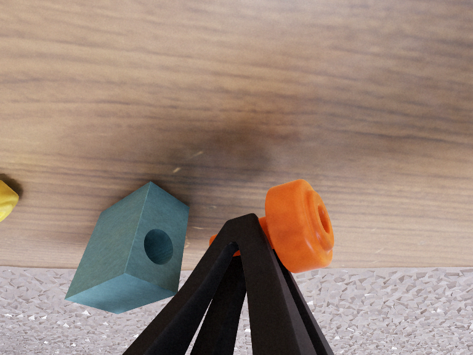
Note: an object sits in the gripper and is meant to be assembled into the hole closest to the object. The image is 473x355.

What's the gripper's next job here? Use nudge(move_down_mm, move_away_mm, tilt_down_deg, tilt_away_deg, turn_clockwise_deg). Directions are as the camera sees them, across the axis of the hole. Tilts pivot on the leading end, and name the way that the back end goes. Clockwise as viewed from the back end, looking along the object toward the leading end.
nudge(-10.3, -1.1, -6, 1, 0)
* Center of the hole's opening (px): (159, 246)
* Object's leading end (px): (215, 245)
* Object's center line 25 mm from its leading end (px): (263, 233)
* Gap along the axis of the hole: 32 mm
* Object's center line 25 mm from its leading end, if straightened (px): (261, 227)
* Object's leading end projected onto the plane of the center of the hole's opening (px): (167, 265)
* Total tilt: 6°
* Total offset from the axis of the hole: 10 mm
